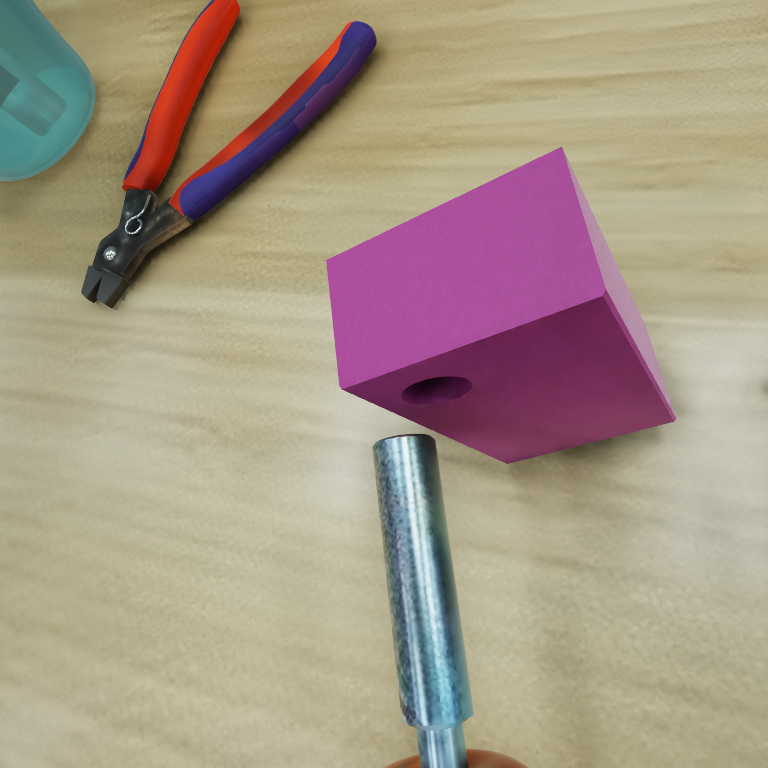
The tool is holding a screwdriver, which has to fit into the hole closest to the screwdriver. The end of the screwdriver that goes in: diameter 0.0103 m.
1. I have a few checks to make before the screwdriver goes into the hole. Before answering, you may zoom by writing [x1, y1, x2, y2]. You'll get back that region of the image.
[290, 330, 620, 660]
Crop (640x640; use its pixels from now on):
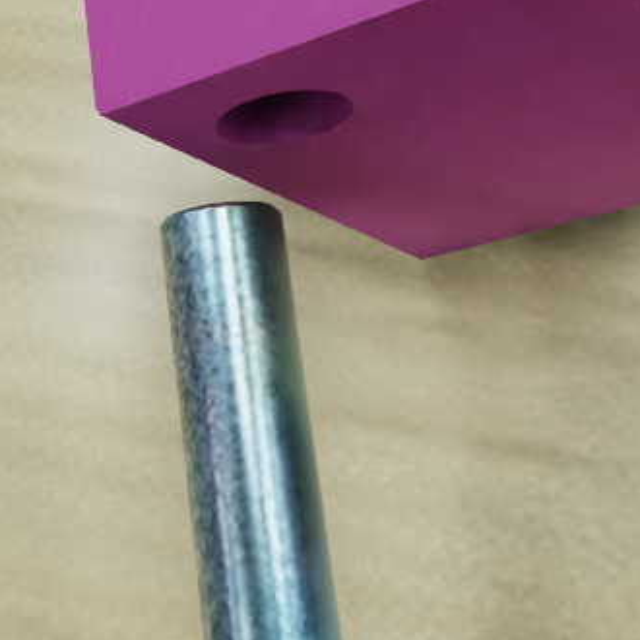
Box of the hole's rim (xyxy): [215, 89, 353, 144]
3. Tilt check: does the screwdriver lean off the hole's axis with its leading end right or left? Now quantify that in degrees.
Right, 1 degree
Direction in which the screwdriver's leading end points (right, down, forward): [-0.11, -0.94, 0.31]
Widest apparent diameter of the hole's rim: 139 px
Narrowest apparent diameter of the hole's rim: 49 px
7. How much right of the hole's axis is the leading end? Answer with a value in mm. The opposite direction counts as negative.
-6.5
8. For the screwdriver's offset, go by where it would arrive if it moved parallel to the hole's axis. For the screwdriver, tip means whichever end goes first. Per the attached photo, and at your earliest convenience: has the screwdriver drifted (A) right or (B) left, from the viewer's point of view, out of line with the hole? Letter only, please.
B
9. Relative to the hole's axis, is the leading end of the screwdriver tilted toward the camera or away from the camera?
Toward
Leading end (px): (219, 215)
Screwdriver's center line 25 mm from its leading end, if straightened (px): (264, 530)
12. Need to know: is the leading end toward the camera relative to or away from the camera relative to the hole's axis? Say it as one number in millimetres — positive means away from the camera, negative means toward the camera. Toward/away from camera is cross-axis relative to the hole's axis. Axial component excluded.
6.4
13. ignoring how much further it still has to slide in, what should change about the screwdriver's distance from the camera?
make it closer
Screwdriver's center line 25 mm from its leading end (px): (259, 531)
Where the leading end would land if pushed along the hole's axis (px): (211, 156)
